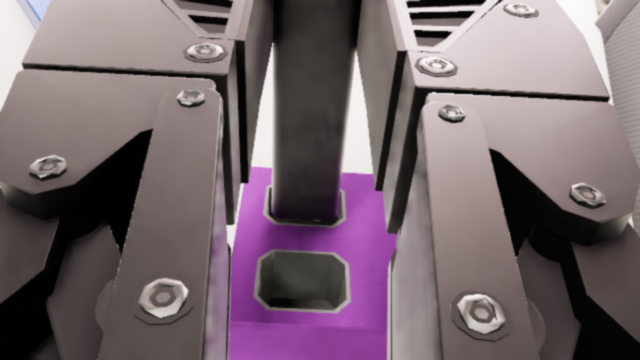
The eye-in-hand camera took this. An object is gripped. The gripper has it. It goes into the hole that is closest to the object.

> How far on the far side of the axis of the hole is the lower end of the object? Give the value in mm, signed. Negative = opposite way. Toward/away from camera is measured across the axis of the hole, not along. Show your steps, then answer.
Lower end at (304, 209), hole at (305, 202)
Gap along the axis ≈ 1.5 mm
Pushed straight in, it lands at (304, 212)
Its miss has a component of 9.9 px nearer to the camera
Scale that way ≈ 2.11 px/mm
Offset = 9.9 / 2.11 = 4.7 mm
Answer: -4.7

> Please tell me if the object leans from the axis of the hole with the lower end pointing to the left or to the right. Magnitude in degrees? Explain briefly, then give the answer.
Lower end at (304, 209)
50 mm back along its center line: (313, 63)
If it were straight, that would be at (316, 64)
The difference has a component of 3.4 px to the left
At about 3.92 px/mm, that's 3.4 / 3.92 = 0.9 mm
Its top leans asin(0.9 / 50) = 1° that way, so its lower end points to the right
Answer: Right, 1°

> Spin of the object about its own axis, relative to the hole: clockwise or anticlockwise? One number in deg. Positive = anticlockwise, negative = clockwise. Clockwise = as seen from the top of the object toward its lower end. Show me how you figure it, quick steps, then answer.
Across its lower end, its midline runs from (277, 207) to (331, 210)
Matched to the hole, that would run from (277, 207) to (331, 210)
So it's rolled about 0°
Answer: 0

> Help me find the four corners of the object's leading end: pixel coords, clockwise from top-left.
(278, 194), (331, 196), (331, 224), (276, 222)

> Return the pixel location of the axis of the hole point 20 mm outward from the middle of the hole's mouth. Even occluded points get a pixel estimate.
(309, 152)

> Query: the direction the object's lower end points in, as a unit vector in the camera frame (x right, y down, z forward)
[-0.06, 0.78, 0.63]

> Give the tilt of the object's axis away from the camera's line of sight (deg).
48°

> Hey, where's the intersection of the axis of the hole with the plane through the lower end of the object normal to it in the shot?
(305, 199)
